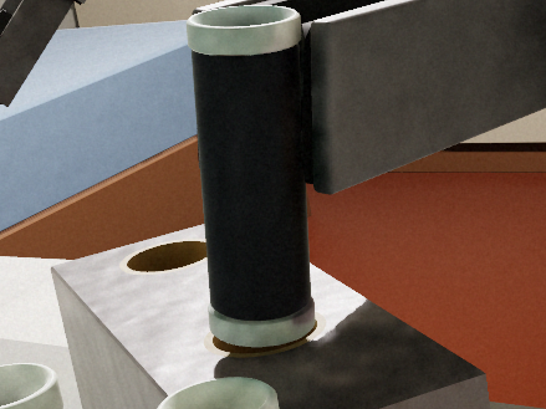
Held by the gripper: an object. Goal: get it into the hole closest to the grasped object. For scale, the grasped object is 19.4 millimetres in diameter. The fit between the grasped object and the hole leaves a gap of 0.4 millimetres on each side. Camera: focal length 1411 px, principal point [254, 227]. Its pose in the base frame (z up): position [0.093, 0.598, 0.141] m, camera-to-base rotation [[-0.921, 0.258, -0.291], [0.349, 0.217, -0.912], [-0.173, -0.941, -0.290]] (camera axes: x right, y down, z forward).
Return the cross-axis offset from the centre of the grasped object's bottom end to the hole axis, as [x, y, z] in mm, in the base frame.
[-2.7, -7.7, 0.0]
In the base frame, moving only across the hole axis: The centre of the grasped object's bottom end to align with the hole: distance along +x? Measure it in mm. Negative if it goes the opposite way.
-2.7
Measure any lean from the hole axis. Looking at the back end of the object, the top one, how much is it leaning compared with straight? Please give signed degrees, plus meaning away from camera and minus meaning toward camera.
-3°
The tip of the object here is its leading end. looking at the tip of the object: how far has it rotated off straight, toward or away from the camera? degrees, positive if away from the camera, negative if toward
+3°
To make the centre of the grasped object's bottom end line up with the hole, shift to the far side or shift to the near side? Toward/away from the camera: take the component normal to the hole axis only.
Far side
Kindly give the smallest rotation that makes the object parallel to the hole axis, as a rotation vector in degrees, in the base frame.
[5, 5, 0]
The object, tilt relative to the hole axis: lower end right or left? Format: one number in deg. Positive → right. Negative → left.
-6
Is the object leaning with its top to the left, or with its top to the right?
Top to the right
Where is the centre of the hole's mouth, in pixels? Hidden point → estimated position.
[264, 331]
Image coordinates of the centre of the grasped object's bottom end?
[262, 325]
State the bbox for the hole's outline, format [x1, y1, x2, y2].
[212, 311, 317, 353]
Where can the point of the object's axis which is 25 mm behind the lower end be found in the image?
[254, 196]
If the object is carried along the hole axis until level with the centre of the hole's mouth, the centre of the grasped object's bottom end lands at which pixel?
[266, 347]
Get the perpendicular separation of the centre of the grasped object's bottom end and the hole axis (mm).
8.2
